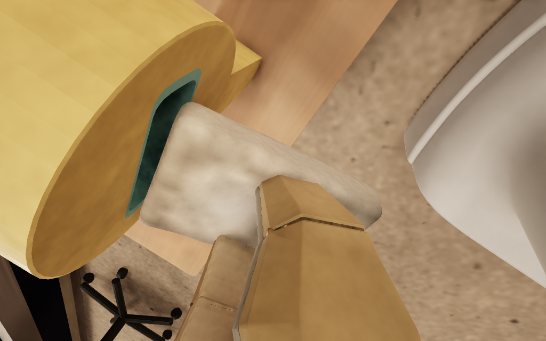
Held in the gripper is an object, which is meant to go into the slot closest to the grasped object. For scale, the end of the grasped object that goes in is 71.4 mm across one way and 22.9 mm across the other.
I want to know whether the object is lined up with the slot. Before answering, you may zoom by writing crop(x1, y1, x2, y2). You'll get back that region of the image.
crop(60, 10, 370, 320)
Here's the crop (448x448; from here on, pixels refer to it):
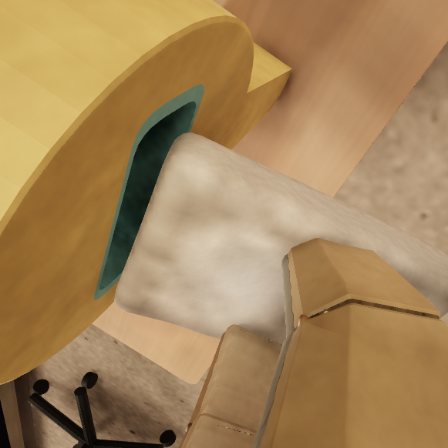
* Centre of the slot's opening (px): [143, 206]
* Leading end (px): [140, 224]
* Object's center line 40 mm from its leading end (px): [255, 266]
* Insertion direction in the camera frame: [-0.83, -0.56, -0.06]
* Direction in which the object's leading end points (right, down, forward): [-0.88, -0.36, -0.32]
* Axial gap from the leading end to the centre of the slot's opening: 2.8 mm
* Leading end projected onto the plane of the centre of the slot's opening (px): [132, 219]
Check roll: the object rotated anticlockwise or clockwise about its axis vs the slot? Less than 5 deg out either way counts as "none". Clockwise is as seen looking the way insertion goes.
none
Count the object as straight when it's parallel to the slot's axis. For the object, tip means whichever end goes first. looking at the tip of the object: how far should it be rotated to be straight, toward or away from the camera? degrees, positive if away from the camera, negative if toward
+13.4°
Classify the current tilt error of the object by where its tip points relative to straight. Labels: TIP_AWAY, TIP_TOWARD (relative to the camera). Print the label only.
TIP_TOWARD
